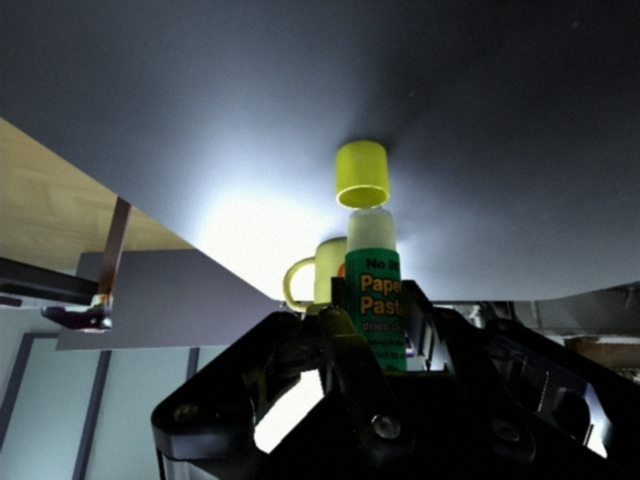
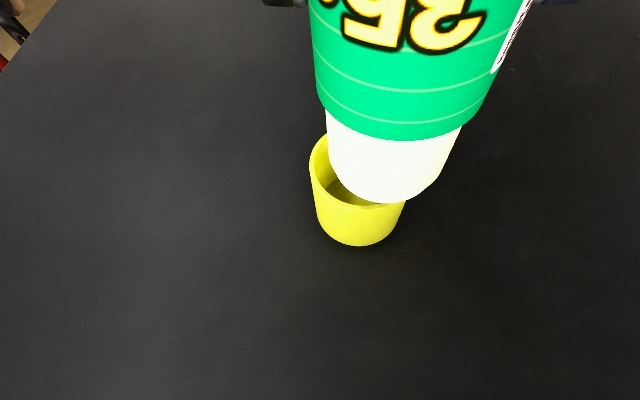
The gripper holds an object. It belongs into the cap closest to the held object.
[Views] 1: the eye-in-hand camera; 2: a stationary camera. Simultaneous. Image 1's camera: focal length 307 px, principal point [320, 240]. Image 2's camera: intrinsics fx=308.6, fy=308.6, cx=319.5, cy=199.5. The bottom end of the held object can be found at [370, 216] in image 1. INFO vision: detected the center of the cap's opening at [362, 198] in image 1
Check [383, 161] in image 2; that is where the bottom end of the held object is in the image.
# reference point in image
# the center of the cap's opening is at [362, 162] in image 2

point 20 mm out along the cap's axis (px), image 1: [363, 230]
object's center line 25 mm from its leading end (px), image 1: [371, 257]
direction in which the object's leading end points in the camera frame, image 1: [0.03, -0.93, 0.36]
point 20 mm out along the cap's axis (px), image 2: [368, 112]
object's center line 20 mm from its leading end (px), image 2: [394, 98]
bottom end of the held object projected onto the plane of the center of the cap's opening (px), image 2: [379, 180]
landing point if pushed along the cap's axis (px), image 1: [369, 202]
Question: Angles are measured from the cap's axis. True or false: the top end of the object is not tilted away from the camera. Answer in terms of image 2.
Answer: False
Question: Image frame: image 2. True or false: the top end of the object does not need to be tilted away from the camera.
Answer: True
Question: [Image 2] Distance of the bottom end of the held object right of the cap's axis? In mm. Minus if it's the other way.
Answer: +5.4
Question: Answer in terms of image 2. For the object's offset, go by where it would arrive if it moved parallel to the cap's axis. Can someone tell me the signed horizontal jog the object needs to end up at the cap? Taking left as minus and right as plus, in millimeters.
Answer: -5.4 mm
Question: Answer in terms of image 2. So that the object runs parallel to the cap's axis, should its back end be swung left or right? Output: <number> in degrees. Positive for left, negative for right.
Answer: -1
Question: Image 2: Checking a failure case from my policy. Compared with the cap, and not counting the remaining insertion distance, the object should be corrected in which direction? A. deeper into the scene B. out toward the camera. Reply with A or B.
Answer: A
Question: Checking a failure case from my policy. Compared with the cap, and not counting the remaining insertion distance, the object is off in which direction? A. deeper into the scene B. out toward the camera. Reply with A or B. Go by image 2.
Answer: B
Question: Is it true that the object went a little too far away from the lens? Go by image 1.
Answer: Yes
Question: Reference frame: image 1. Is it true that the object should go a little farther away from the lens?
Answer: No
